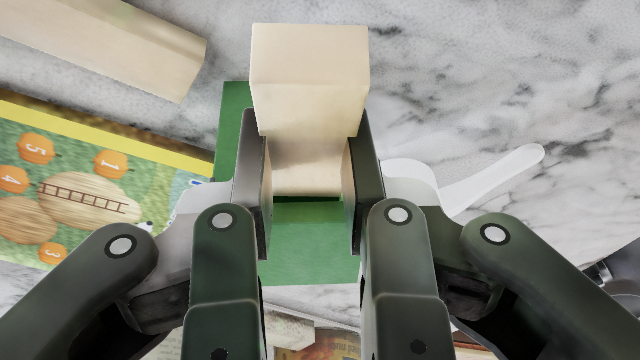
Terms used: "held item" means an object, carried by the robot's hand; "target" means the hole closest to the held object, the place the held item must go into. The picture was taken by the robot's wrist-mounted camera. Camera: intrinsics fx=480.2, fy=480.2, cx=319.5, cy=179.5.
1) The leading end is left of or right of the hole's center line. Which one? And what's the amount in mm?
Right, 0.3 mm
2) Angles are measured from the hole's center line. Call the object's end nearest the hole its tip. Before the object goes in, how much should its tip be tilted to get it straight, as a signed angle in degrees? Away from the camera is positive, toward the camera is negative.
-18.7°
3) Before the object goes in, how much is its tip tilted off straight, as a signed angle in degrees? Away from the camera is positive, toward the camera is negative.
+18.7°
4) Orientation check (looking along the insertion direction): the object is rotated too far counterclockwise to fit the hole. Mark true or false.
False
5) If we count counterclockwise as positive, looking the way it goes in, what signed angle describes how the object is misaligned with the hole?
-2.0°
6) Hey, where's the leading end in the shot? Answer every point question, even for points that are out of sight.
(306, 176)
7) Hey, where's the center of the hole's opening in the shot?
(305, 180)
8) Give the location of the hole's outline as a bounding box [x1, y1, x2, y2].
[264, 160, 346, 203]
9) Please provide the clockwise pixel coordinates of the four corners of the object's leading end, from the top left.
(272, 157), (340, 158), (340, 197), (270, 196)
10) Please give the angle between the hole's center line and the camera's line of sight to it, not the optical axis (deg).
37.9 degrees
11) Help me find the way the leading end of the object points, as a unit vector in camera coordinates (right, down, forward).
[-0.04, 0.33, 0.94]
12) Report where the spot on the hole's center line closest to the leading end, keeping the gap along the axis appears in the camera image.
(305, 175)
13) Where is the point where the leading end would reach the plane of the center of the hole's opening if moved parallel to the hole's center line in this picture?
(306, 181)
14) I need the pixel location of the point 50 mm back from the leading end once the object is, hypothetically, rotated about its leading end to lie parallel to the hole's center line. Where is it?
(304, 61)
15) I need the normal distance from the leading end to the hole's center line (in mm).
0.6 mm
